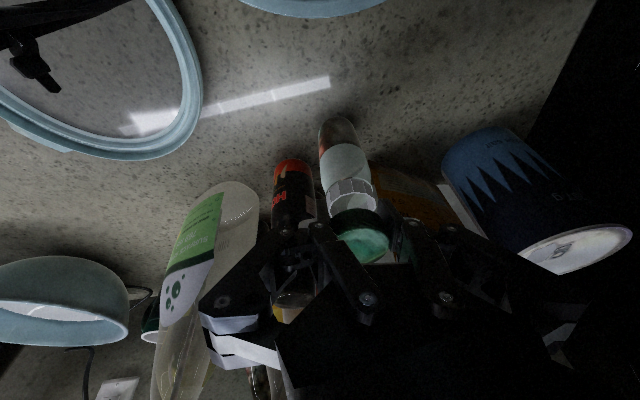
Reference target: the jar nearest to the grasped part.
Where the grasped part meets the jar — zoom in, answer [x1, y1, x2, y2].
[300, 170, 410, 280]
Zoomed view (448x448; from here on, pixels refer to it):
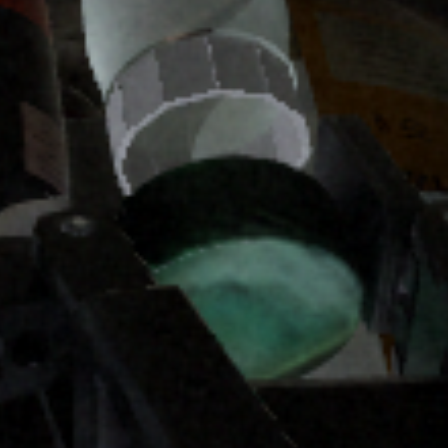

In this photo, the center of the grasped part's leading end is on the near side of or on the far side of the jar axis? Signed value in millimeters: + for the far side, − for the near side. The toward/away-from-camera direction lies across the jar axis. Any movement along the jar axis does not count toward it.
1.6

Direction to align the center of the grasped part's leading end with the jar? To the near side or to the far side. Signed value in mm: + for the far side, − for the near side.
-1.6

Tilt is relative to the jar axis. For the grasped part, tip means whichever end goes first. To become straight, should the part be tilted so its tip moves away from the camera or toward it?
It should be tilted so its tip moves toward the camera.

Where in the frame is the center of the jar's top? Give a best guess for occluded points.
[212, 158]

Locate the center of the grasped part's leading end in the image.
[220, 243]

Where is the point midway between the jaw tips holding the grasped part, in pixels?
[206, 160]

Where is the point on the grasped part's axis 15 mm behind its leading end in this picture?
[235, 313]

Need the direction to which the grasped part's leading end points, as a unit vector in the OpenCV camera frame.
[-0.05, -0.65, 0.76]

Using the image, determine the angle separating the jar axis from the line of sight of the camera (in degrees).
50.5°

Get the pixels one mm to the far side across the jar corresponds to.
3.5

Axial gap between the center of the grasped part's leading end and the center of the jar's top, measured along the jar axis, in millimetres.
17.3 mm

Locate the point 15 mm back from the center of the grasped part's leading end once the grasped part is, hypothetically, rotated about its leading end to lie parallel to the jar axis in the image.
[236, 319]

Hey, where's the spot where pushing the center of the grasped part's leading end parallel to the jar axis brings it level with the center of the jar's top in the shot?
[204, 166]
